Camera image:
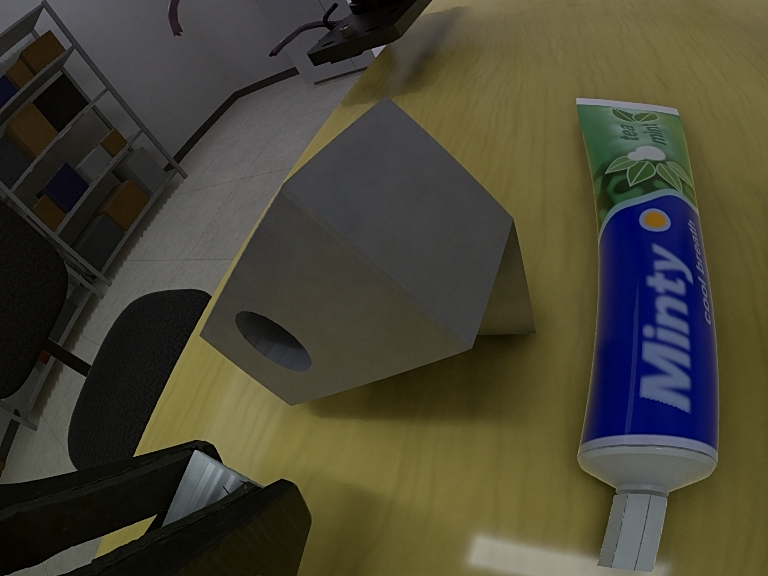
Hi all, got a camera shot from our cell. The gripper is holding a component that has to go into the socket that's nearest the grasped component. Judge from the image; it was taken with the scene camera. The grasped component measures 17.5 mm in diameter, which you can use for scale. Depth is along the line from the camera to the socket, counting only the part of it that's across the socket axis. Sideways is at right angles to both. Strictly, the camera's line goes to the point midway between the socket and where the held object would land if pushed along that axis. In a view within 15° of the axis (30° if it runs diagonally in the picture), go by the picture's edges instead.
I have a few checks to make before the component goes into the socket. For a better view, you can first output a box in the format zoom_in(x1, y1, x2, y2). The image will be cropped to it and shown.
zoom_in(170, 246, 500, 576)
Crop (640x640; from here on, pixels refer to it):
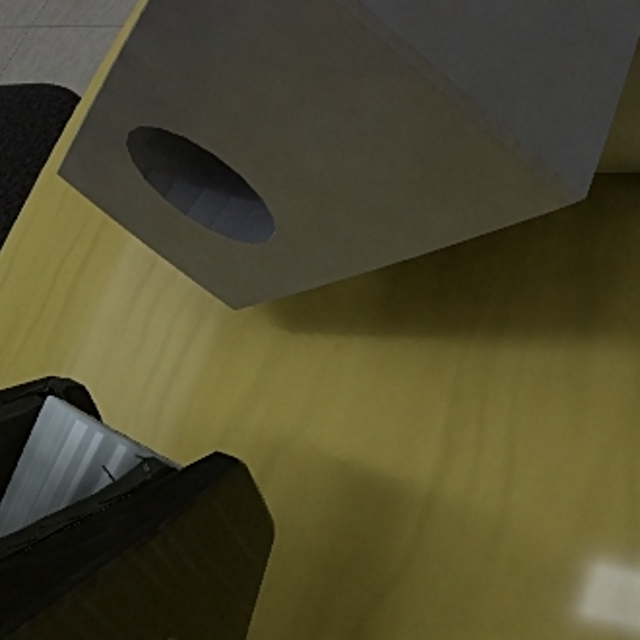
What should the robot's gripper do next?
Swing the component's tail end 4° to the left and 3° nearer to the camera, pivoting on its leading end. Shift the component 8.4 mm to the left and 9.3 mm further from the camera. Then slide it straight in.
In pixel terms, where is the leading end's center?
[132, 439]
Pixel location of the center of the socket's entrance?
[198, 188]
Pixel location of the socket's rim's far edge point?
[184, 214]
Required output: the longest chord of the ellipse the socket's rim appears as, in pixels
178 px
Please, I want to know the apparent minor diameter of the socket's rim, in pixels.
65 px
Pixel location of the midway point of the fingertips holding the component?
[147, 460]
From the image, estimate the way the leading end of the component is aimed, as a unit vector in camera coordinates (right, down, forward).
[0.37, -0.75, 0.55]
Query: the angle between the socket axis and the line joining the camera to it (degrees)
68°
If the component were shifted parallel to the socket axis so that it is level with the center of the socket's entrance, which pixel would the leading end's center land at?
[279, 204]
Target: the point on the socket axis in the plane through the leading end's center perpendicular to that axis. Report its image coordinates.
[57, 395]
